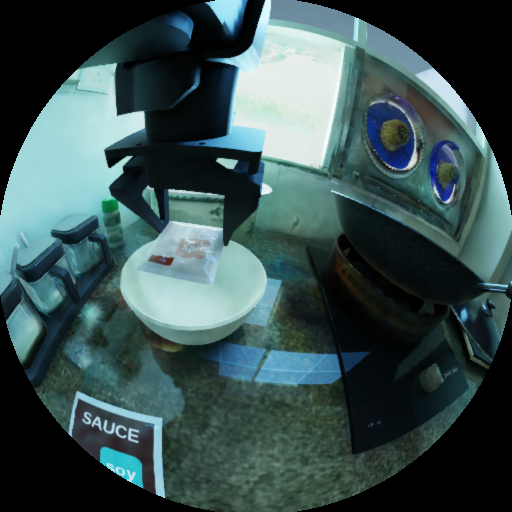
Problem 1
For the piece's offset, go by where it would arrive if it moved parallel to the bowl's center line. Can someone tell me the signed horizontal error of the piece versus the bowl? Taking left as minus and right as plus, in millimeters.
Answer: -6.4 mm

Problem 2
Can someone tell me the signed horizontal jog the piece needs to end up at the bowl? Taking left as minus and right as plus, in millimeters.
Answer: +6.4 mm

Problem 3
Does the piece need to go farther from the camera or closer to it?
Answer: Farther from the camera, by 18.5 mm.

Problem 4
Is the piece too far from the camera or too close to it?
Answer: Too close to the camera, by 18.5 mm.

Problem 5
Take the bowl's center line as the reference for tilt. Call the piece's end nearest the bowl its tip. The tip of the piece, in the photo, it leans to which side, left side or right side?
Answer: right

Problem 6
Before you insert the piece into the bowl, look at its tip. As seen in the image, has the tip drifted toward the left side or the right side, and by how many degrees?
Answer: The right side, 4 degrees

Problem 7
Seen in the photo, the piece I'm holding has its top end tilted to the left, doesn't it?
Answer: Yes

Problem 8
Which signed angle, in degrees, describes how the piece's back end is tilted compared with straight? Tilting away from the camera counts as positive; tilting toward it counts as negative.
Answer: -11°
